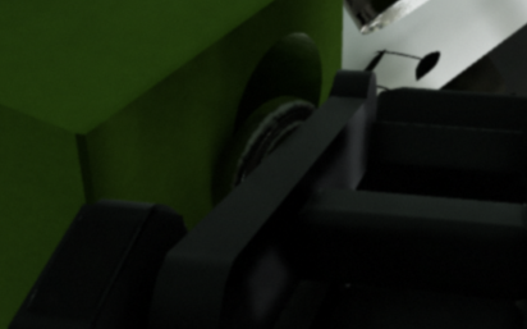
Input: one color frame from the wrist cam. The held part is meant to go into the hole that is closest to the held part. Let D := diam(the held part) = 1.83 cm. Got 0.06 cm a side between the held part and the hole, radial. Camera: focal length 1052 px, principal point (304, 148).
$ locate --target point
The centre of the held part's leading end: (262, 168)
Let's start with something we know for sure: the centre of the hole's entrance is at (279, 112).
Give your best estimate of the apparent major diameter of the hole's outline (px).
165 px

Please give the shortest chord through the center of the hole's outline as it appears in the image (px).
76 px

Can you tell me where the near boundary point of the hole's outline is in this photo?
(241, 97)

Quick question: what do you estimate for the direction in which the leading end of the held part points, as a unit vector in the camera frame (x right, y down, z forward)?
[-0.81, -0.32, 0.50]

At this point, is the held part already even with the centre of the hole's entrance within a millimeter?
yes

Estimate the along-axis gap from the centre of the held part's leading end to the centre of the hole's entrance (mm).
1.0 mm

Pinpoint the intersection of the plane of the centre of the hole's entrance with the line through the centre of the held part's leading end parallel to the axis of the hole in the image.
(256, 165)

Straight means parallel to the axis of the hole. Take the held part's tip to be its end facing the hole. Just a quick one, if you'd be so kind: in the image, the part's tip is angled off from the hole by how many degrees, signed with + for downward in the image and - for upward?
-2°

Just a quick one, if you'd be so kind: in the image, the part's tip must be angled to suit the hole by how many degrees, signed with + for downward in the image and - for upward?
+2°

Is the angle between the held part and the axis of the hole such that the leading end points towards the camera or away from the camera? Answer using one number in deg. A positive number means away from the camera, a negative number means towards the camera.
4

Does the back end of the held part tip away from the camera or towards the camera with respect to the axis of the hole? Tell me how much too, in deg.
towards, 4 deg

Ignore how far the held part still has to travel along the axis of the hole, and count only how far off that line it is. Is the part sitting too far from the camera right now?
No

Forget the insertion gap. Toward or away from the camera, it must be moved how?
Away from the camera

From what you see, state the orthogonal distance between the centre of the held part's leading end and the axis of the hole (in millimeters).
6.9 mm
